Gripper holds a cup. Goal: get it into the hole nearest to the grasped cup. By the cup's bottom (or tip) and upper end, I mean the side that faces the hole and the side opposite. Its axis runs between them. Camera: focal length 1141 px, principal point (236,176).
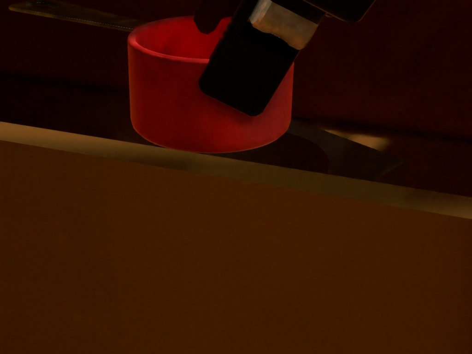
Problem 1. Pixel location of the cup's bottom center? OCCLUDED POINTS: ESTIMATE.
(210,127)
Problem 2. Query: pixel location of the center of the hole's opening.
(251,164)
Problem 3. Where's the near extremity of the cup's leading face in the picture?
(211,156)
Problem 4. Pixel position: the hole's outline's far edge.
(248,129)
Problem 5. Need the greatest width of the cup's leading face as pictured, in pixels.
153 px
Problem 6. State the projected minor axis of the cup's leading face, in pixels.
53 px
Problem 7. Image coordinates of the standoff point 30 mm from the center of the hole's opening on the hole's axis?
(248,86)
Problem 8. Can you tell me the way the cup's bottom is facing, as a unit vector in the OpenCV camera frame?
[-0.01, 0.92, 0.39]
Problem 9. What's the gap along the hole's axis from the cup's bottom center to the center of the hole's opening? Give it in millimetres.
25 mm
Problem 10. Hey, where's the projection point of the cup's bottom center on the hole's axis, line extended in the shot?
(249,101)
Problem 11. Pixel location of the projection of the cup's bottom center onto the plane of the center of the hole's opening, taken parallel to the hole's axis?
(214,192)
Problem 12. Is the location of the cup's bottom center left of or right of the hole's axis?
left
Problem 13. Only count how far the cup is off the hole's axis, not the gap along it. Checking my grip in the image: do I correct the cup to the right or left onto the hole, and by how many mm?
Right, 13 mm
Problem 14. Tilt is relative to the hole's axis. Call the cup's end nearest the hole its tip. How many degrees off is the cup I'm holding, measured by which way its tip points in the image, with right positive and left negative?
-3°
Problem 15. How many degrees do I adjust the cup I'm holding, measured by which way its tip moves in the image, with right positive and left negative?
3°
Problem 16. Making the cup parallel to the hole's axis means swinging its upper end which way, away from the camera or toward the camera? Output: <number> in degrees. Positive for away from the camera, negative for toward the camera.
-6
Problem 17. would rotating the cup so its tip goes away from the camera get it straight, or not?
yes
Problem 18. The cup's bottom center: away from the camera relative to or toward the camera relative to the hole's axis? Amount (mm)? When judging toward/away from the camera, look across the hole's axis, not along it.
toward, 19 mm
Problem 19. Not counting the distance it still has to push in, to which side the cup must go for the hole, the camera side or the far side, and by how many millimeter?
To the far side, 19 mm.
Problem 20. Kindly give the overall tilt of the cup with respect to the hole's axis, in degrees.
6°
